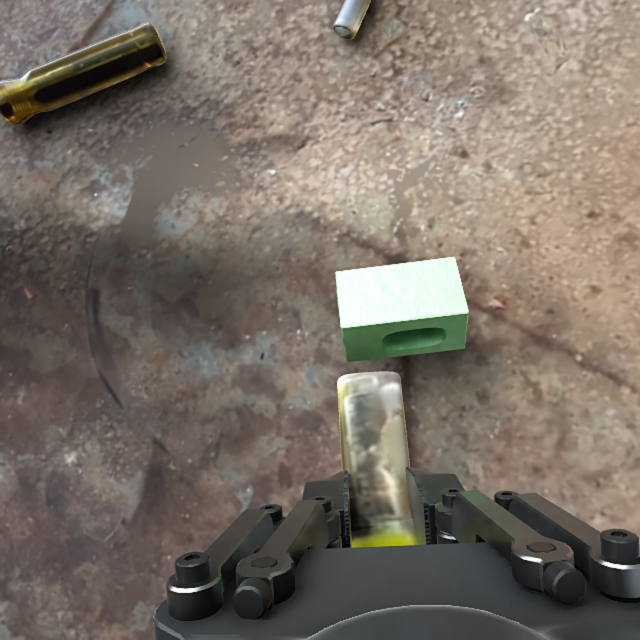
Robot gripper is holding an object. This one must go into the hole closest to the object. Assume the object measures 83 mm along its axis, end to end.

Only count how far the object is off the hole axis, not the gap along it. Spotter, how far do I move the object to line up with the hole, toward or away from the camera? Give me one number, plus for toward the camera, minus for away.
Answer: +5.4 mm
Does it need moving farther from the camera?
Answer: No.
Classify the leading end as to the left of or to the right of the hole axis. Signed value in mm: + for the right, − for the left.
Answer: -19.8
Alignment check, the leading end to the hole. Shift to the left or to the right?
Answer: Right
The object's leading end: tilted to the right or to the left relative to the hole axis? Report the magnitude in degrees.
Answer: 1° right
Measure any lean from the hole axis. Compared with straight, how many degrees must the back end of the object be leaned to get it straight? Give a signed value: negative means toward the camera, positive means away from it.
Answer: -6°
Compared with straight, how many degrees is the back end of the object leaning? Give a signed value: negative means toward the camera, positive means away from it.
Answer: +6°
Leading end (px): (367, 377)
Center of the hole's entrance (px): (413, 339)
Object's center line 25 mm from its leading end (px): (373, 438)
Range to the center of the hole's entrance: 24.7 cm
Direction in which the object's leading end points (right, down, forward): [-0.05, -0.85, 0.52]
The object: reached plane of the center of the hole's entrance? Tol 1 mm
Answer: No
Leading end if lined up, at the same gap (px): (418, 362)
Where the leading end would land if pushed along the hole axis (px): (365, 353)
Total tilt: 6°
